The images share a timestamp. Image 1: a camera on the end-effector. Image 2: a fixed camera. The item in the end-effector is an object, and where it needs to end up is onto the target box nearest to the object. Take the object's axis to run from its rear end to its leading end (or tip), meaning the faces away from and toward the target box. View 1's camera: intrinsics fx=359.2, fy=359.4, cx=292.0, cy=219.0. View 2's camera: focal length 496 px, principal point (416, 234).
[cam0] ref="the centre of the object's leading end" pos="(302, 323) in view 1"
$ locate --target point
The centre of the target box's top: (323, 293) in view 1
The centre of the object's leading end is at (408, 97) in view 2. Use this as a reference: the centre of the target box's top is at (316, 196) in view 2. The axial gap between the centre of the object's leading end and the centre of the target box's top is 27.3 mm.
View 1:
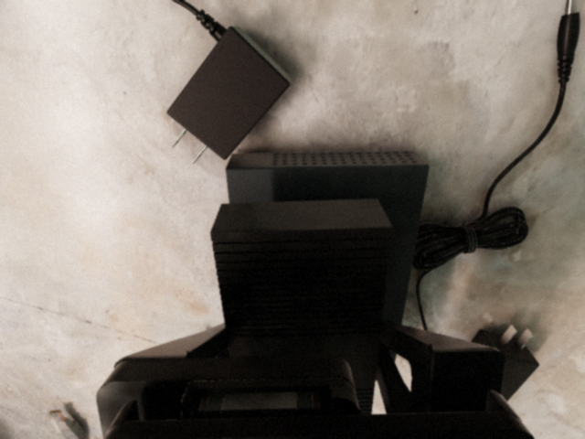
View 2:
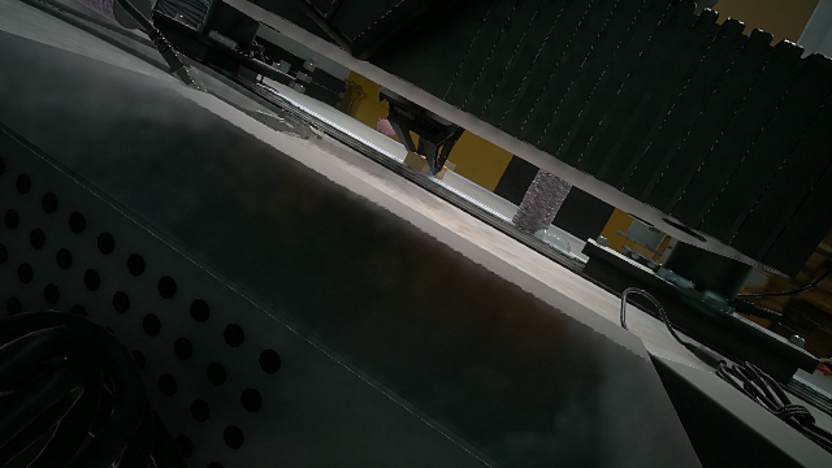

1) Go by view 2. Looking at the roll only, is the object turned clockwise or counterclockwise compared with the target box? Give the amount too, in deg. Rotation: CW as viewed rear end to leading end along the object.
1 degree counterclockwise
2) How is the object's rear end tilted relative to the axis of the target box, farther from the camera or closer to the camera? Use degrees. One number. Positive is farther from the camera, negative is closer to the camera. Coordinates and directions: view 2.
0
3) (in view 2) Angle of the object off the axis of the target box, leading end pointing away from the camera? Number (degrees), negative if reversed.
0
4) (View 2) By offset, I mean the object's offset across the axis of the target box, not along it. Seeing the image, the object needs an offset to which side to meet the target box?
The left
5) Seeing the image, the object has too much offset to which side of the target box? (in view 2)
The right
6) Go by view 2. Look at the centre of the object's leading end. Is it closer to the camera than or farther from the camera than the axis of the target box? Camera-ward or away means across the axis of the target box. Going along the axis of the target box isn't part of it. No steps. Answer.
farther
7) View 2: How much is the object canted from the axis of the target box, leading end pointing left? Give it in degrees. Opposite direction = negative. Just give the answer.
+1
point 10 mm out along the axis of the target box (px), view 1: (324, 305)
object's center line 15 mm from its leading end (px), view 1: (303, 345)
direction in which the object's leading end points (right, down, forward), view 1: [-0.01, -0.46, 0.89]
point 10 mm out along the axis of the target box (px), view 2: (336, 153)
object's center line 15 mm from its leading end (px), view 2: (440, 33)
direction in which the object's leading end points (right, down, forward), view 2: [-0.46, 0.87, 0.20]
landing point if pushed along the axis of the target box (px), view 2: (356, 205)
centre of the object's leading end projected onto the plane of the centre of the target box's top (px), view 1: (301, 289)
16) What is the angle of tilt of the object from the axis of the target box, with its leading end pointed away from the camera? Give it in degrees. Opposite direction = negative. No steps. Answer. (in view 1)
+1
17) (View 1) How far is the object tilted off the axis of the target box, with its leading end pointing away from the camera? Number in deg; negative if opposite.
+1
